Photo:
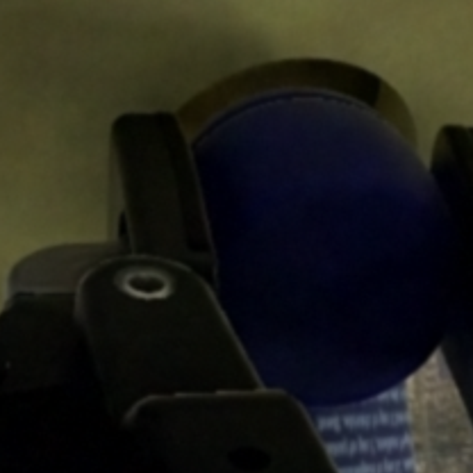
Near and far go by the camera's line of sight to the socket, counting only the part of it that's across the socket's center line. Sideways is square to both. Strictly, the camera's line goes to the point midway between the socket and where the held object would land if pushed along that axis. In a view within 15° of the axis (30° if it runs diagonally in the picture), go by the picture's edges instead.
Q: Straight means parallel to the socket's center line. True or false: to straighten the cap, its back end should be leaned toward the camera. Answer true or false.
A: false
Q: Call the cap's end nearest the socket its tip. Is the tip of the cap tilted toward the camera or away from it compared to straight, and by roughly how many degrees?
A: Away from the camera, 18.1°
